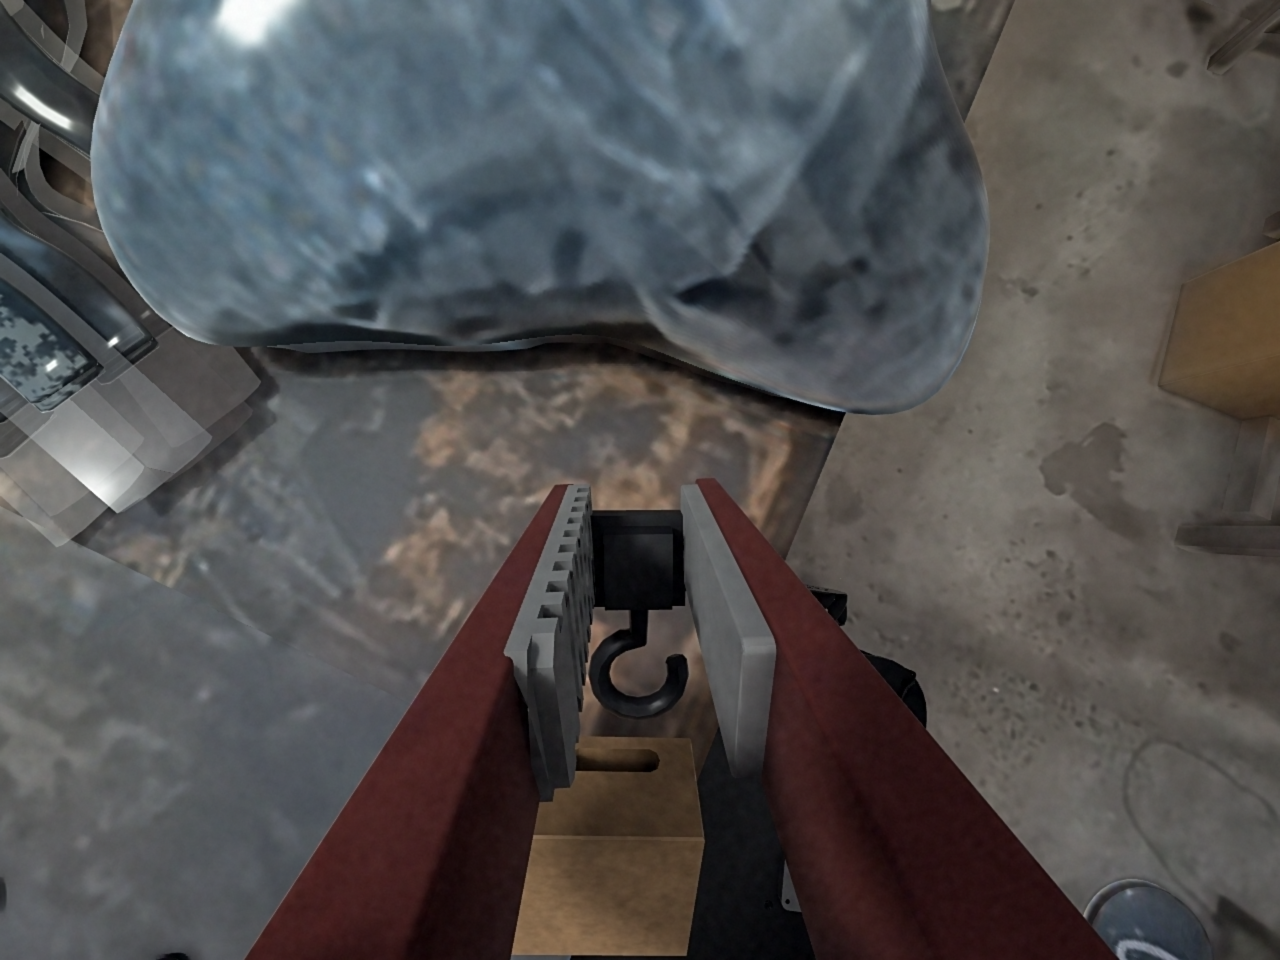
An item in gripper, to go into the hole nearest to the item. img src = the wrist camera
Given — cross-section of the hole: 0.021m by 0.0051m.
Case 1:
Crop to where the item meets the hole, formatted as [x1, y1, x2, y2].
[420, 470, 810, 860]
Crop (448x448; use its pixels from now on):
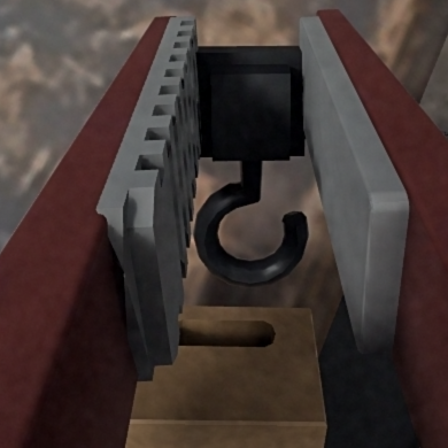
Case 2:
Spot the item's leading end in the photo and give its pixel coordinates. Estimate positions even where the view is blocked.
x=251, y=284
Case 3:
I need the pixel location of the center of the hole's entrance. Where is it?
x=222, y=332
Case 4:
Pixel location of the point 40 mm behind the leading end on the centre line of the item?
x=250, y=69
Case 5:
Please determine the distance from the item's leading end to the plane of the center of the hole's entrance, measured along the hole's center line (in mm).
17 mm
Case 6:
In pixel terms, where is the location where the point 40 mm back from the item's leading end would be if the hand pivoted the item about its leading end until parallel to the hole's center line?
x=261, y=88
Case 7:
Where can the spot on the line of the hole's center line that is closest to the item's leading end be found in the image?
x=224, y=269
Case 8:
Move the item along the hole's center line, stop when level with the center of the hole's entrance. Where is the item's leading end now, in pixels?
x=247, y=349
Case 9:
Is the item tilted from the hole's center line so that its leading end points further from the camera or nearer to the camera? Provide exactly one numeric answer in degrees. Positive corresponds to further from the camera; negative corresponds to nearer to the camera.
-10.3
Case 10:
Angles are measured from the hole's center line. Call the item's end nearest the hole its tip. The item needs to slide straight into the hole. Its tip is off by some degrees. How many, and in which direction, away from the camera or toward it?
10.3 degrees, toward the camera.
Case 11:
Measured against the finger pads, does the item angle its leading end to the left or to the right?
left
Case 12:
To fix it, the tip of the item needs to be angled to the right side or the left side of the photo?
It needs to be angled to the left side.
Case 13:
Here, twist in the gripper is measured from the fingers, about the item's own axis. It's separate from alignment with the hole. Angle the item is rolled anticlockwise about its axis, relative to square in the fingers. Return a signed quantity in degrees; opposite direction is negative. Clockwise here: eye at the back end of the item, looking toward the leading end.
-0.8
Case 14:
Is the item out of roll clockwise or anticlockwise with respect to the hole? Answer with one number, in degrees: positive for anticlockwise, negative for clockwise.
0.3
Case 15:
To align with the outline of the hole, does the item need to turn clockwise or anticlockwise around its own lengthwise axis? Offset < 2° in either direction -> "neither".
neither
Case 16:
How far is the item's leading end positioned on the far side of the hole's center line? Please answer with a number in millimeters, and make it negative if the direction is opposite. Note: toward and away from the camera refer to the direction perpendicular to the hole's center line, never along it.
-3
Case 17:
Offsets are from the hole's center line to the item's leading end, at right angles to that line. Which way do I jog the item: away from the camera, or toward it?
away
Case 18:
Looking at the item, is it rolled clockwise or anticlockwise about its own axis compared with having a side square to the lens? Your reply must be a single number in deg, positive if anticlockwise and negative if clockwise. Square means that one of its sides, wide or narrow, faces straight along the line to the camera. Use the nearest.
0.6
